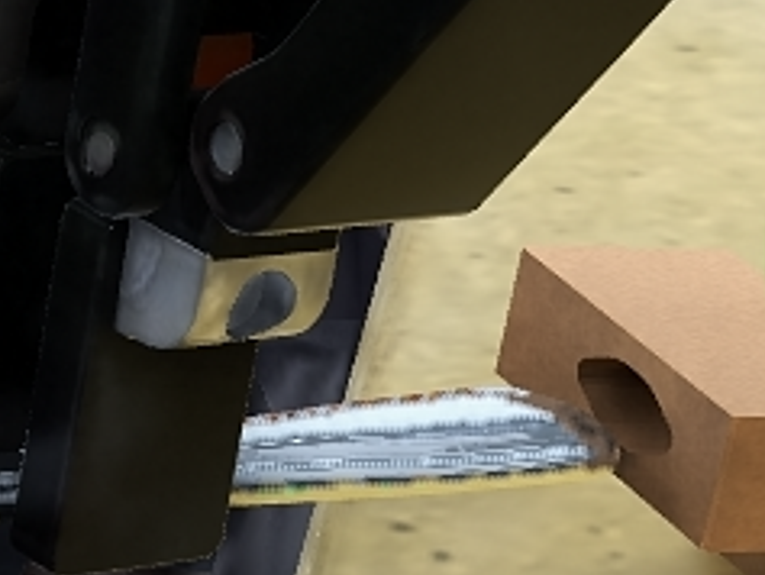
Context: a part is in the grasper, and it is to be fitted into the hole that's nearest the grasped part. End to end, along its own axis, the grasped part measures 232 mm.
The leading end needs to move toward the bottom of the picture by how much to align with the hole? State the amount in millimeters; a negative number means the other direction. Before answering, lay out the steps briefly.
Leading end at (593, 426), hole at (624, 405)
Gap along the axis ≈ 3.2 mm
Pushed straight in, it lands at (618, 426)
Its miss has a component of 21.6 px toward the bottom of the picture
Scale that way ≈ 9.14 px/mm
Offset = 21.6 / 9.14 = 2.4 mm
Answer: -2.4
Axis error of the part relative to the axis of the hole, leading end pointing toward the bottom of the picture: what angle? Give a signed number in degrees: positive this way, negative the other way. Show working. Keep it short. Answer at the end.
Leading end at (593, 426)
50 mm back along its center line: (233, 463)
If it were straight, that would be at (179, 423)
The difference has a component of 39.1 px toward the bottom of the picture
At about 9.72 px/mm, that's 39.1 / 9.72 = 4.0 mm
Its tail end leans asin(4.0 / 50) = 5° that way, so its leading end points toward the top of the picture
Answer: -5
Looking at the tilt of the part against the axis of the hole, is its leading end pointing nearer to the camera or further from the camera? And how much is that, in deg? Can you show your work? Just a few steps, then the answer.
Leading end at (593, 426)
50 mm back along its center line: (233, 463)
If it were straight, that would be at (179, 423)
The difference has a component of 43.5 px nearer to the camera
At about 4.3 px/mm, that's 43.5 / 4.3 = 10.1 mm
Its tail end leans asin(10.1 / 50) = 12° that way, so its leading end points further from the camera
Answer: Further, 12°
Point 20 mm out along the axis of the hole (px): (464, 403)
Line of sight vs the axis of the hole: 59°
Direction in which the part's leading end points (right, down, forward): [0.73, -0.07, 0.68]
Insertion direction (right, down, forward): [0.85, 0.01, 0.52]
